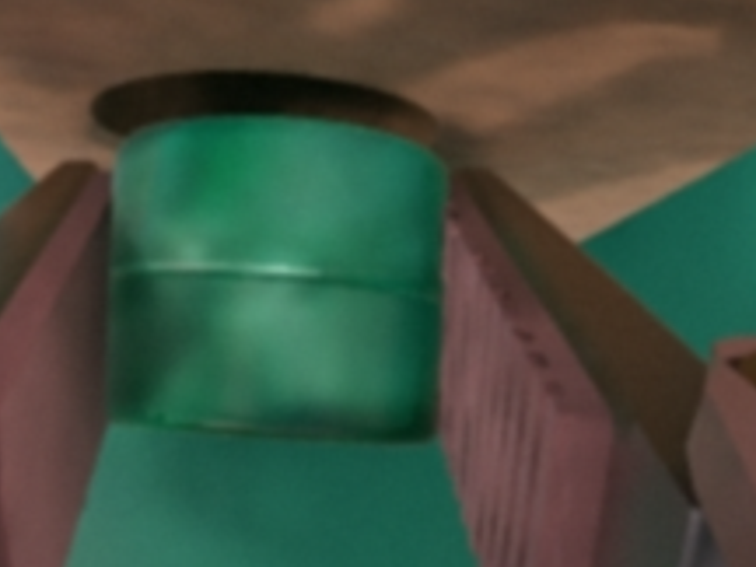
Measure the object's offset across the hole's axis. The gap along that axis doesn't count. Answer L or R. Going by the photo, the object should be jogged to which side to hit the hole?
L

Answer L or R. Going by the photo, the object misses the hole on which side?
R
